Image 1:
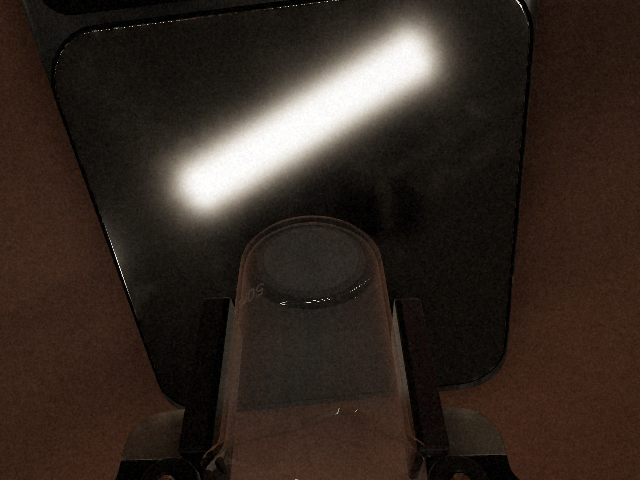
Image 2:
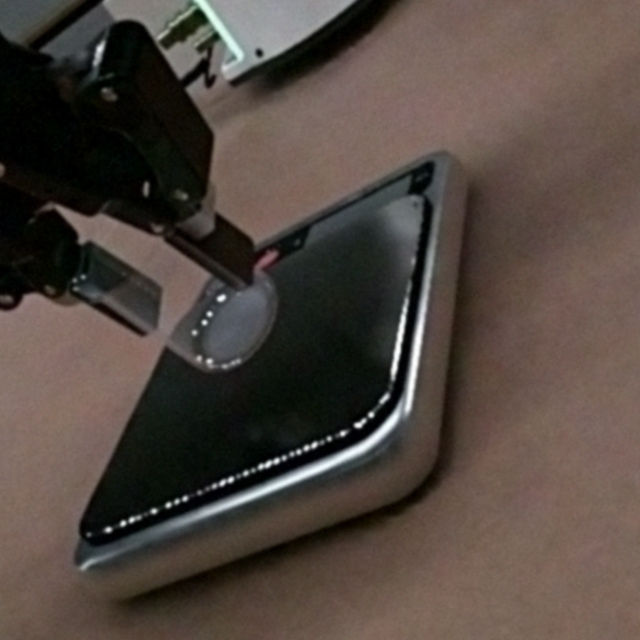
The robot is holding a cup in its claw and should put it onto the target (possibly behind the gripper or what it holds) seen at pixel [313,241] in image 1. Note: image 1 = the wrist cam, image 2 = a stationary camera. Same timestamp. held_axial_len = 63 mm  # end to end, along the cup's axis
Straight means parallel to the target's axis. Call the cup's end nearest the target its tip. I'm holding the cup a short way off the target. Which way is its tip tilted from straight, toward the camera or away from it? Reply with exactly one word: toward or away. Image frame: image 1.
toward

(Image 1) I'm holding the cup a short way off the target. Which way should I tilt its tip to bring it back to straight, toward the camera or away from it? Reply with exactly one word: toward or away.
away

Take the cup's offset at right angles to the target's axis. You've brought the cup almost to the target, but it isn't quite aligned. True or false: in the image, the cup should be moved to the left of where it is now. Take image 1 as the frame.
False

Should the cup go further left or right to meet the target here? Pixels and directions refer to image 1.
right

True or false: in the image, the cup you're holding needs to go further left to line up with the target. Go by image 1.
False
